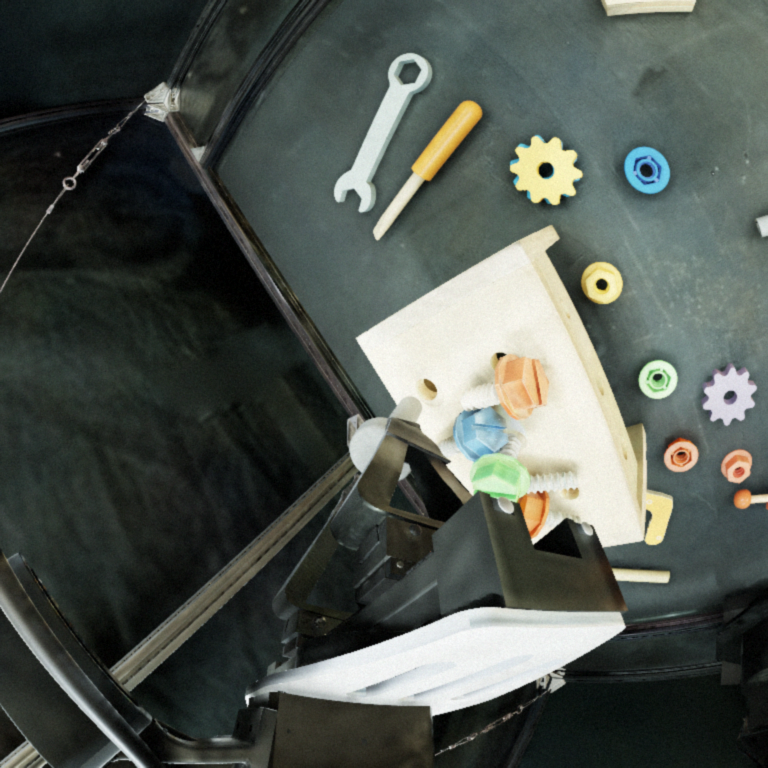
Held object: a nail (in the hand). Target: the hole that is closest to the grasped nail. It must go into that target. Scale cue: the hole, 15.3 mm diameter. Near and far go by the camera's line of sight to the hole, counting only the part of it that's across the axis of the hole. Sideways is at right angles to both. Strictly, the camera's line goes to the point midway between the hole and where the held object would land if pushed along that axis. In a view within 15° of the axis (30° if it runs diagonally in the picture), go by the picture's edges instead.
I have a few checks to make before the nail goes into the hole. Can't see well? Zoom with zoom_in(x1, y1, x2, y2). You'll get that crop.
zoom_in(360, 330, 460, 430)
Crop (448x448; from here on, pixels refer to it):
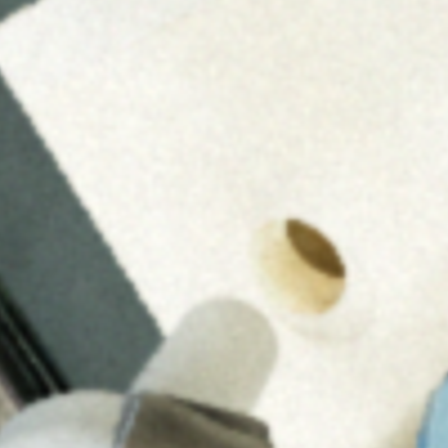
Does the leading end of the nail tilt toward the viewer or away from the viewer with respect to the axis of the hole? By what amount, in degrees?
Away, 12.6°
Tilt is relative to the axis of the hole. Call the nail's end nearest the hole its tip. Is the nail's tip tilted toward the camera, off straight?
No.
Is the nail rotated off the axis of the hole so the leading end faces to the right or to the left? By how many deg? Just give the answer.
Left, 6.4°
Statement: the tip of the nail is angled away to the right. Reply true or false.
false
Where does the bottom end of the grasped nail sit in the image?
x=228, y=343
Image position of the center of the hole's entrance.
x=296, y=267
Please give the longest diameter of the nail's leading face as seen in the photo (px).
106 px
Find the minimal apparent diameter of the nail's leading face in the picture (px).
90 px
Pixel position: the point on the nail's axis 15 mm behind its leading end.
x=196, y=395
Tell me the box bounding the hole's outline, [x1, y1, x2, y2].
[248, 219, 345, 315]
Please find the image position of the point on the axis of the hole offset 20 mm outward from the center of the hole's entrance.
x=229, y=336
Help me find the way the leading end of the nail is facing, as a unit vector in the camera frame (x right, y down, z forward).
[0.33, -0.38, 0.86]
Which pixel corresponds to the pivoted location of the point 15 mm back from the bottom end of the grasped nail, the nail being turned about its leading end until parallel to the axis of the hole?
x=172, y=401
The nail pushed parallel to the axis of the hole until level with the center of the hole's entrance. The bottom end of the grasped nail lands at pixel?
x=296, y=273
